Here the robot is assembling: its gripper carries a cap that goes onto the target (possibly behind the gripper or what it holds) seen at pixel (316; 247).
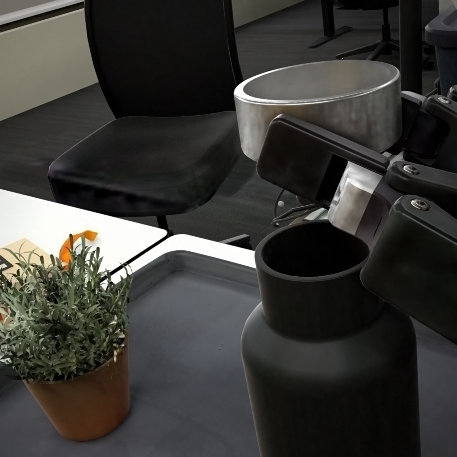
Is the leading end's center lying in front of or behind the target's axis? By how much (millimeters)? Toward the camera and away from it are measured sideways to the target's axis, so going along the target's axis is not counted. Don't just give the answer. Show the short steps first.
Leading end at x=320, y=140, target at x=316, y=247
Gap along the axis ≈ 44.0 mm
Pushed straight on, it lands at x=331, y=247
Its miss has a component of 2.0 px toward the viewer
Scale that way ≈ 1.26 px/mm
Offset = 2.0 / 1.26 = 1.6 mm
So: 1.6 mm in front
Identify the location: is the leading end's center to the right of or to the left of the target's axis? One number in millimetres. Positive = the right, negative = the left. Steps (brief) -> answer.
Leading end at x=320, y=140, target at x=316, y=247
Gap along the axis ≈ 44.0 mm
Pushed straight on, it lands at x=331, y=247
Its miss has a component of 15.2 px to the right
Scale that way ≈ 2.61 px/mm
Offset = 15.2 / 2.61 = 5.8 mm
So: 5.8
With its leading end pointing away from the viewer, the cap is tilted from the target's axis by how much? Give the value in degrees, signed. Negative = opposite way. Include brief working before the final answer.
If it were straight, the cap would be seen about 70° from end-on
It's seen about 72° from end-on
Its upper end leans 72 - 70 = 2° away from the viewer, so its leading end points toward the viewer
So: -2
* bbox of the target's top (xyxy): [253, 218, 379, 280]
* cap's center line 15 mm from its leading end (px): x=316, y=99
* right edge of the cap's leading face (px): x=401, y=131
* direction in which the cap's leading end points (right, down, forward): [0.15, 0.90, 0.42]
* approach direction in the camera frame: [0.16, 0.88, 0.45]
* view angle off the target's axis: 61°
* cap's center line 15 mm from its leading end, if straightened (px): x=316, y=99
